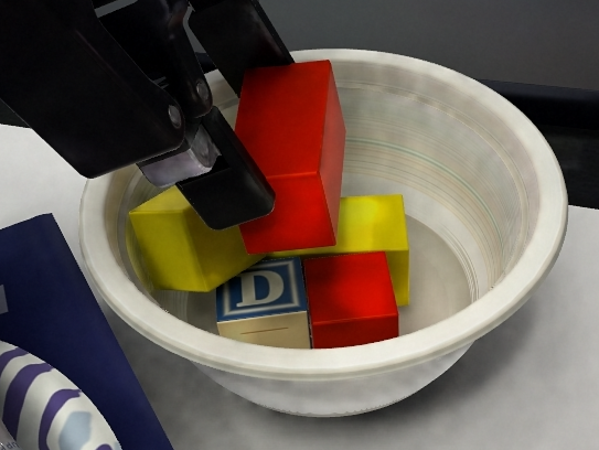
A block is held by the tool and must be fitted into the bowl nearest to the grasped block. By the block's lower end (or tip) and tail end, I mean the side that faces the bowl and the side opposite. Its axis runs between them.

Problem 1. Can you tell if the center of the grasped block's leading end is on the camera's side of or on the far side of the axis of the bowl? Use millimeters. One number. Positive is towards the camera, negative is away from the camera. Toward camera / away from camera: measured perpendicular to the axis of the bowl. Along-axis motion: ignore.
+6.3
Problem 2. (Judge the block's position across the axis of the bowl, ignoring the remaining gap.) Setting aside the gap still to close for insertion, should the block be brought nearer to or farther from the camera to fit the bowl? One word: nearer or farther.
farther
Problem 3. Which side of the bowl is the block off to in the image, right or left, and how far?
Left, 6.9 mm
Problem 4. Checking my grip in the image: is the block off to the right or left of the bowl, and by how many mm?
Left, 6.9 mm
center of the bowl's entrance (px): (320, 180)
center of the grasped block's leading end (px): (300, 189)
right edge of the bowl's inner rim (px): (533, 163)
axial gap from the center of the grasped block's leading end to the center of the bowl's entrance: 2.8 mm
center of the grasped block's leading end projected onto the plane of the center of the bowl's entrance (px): (300, 195)
